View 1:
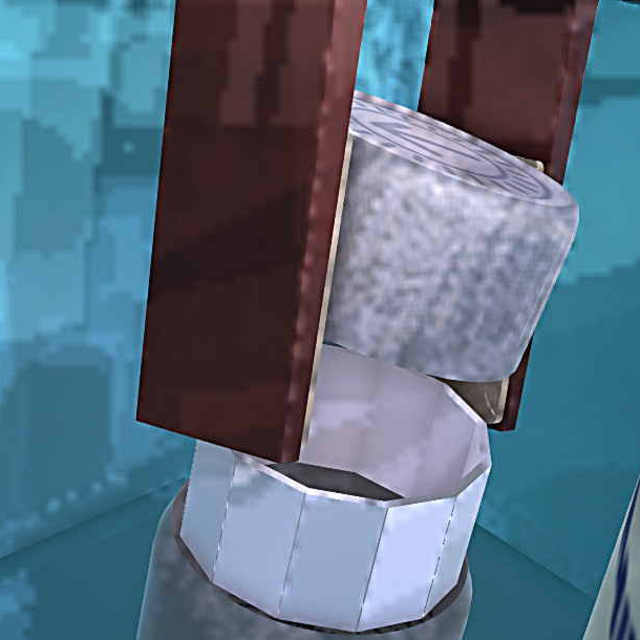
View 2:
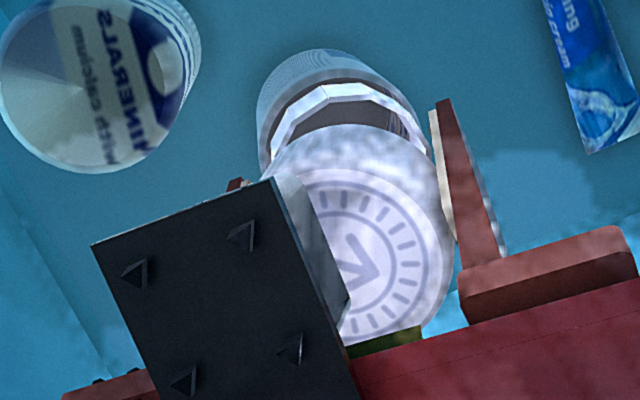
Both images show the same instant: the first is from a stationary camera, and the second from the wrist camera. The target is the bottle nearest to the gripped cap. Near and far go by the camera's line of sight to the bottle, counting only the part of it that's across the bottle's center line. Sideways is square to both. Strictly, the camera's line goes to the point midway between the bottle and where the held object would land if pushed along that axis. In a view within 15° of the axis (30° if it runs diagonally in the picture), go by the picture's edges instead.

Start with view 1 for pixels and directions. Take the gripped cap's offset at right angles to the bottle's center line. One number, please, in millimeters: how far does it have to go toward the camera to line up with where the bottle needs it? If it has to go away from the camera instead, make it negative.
+7 mm

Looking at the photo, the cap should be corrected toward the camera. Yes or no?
Yes

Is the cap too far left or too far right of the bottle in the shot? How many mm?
Left, 2 mm

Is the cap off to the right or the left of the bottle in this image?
The left

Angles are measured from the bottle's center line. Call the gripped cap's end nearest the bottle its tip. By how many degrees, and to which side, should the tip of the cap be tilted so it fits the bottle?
9° to the right

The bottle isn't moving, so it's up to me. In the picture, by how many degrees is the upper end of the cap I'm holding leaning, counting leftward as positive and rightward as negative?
-9°

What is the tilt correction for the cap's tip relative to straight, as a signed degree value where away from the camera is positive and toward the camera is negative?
+12°

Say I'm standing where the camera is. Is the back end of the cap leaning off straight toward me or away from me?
Away
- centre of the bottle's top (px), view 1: [348, 418]
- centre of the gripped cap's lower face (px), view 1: [358, 301]
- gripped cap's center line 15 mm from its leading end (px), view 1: [400, 201]
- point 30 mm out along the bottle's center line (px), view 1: [394, 222]
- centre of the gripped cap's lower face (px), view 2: [353, 220]
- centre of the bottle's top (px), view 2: [353, 175]
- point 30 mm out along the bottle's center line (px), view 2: [372, 210]
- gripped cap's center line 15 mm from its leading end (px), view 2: [344, 247]
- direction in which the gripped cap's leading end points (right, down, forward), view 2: [0.16, -0.36, 0.92]
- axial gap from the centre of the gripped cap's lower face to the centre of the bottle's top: 14 mm
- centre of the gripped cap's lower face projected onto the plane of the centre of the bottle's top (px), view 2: [345, 202]
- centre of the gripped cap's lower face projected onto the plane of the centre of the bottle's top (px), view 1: [338, 389]
